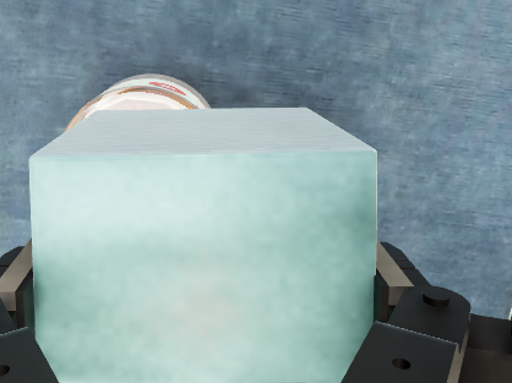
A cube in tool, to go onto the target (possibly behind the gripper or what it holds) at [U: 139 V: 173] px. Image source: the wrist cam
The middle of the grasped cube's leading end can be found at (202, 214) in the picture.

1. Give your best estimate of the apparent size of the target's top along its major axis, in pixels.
172 px
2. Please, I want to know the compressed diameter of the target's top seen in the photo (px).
162 px
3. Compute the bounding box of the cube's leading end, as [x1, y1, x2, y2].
[92, 106, 308, 320]
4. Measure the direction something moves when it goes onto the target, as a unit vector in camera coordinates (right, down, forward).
[-0.02, -0.17, 0.99]
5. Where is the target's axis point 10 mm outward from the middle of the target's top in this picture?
(136, 179)
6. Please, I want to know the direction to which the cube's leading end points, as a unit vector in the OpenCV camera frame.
[-0.03, -0.09, 1.00]
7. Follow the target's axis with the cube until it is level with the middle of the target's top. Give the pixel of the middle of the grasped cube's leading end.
(203, 146)
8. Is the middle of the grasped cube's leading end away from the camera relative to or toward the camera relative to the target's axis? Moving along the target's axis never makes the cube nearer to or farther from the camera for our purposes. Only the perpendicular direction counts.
toward
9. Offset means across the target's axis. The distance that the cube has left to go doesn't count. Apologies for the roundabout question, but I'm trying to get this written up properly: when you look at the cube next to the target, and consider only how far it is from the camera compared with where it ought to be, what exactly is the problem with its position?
It's too close to the camera
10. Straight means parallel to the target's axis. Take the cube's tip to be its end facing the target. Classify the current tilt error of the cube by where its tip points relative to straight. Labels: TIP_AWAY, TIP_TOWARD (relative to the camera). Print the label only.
TIP_AWAY
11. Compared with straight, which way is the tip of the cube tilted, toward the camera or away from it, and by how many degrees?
Away from the camera, 5°
